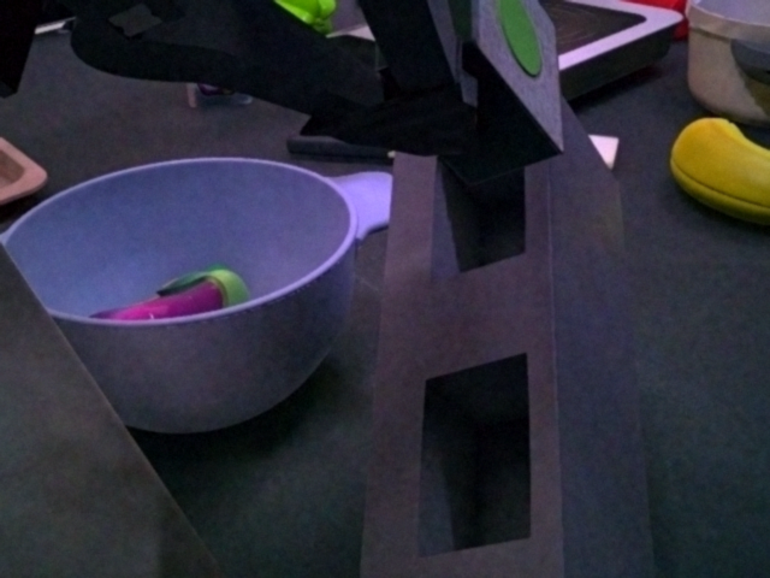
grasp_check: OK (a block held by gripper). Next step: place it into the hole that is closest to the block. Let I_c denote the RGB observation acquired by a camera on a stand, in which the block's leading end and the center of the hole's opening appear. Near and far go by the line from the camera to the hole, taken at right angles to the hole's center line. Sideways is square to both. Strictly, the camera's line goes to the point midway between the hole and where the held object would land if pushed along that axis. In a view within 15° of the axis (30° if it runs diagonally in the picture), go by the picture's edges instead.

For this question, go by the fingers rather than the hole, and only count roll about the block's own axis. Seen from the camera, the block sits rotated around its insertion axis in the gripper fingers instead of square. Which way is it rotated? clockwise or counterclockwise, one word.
counterclockwise

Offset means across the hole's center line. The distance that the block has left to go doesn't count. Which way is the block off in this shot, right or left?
It's off to the right.

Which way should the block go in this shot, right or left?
It should go left.

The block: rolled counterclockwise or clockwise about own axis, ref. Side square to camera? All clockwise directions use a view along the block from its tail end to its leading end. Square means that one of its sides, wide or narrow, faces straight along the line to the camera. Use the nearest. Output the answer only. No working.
Clockwise

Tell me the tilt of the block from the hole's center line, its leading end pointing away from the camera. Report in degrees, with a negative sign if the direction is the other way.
5

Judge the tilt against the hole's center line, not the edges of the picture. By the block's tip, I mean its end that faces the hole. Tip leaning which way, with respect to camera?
Away from the camera.

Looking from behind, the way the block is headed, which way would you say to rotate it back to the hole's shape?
Counterclockwise.

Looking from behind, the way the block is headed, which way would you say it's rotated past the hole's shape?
Clockwise.

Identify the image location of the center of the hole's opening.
[477, 201]

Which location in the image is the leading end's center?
[515, 105]

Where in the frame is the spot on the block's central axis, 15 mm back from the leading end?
[482, 64]

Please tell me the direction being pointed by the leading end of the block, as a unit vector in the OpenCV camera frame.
[0.55, 0.45, 0.71]

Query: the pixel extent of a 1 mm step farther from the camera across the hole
2.8

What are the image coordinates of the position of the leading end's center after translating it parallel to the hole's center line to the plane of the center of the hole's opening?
[548, 153]
